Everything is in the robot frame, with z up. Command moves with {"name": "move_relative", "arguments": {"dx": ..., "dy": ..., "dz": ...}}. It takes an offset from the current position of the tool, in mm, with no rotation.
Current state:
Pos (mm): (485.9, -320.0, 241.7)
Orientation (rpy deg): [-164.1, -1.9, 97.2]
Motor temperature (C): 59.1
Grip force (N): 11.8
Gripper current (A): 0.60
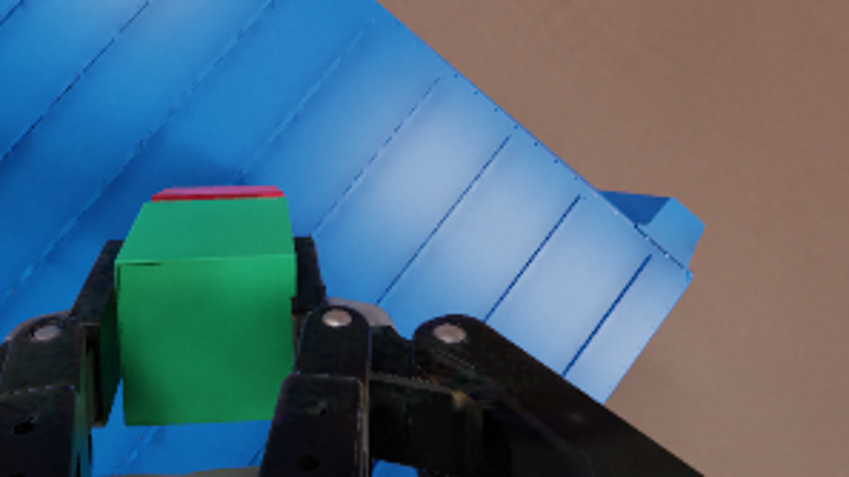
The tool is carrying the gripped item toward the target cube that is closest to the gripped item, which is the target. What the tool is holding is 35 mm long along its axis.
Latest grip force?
11.8 N
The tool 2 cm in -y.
{"name": "move_relative", "arguments": {"dx": 0.0, "dy": -20.0, "dz": 0.0}}
